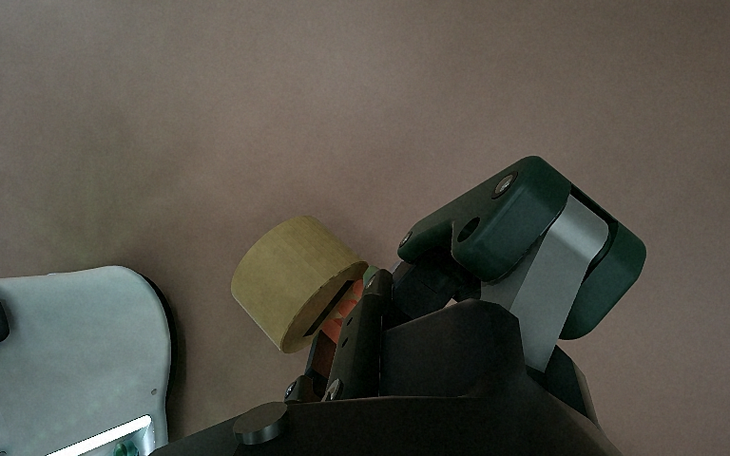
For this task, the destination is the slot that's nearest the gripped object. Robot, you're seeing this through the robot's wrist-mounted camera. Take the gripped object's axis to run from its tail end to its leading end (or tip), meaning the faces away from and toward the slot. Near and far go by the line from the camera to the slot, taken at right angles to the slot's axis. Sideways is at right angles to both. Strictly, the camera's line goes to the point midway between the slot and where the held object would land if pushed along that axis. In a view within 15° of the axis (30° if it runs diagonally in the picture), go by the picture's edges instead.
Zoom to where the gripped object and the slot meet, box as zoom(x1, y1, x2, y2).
zoom(250, 250, 370, 370)
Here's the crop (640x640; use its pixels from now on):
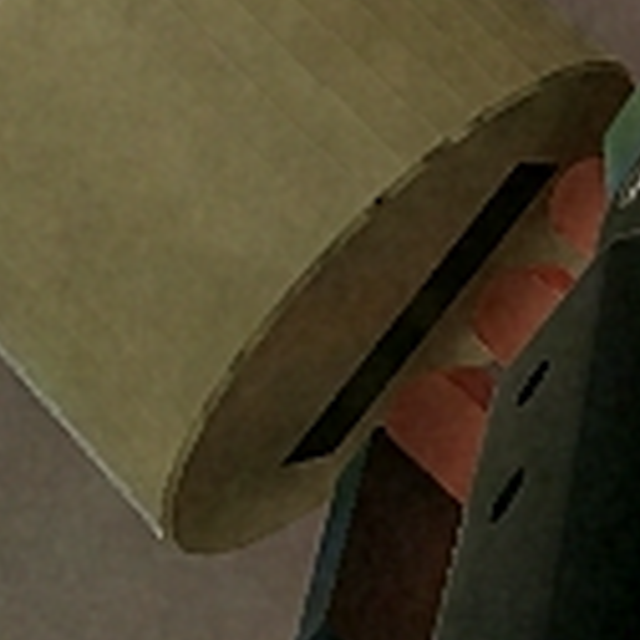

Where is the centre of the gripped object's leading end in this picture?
(495, 280)

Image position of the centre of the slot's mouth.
(422, 313)

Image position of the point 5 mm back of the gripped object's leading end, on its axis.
(536, 319)

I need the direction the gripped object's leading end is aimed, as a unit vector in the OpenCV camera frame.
[-0.72, -0.59, 0.36]

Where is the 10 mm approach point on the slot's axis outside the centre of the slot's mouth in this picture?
(502, 393)

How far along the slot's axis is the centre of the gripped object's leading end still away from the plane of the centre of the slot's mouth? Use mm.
3 mm

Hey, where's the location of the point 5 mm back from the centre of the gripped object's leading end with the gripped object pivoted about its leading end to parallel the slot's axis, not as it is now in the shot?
(535, 319)

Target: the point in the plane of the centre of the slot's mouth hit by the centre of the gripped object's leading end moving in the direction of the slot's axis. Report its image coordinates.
(473, 259)
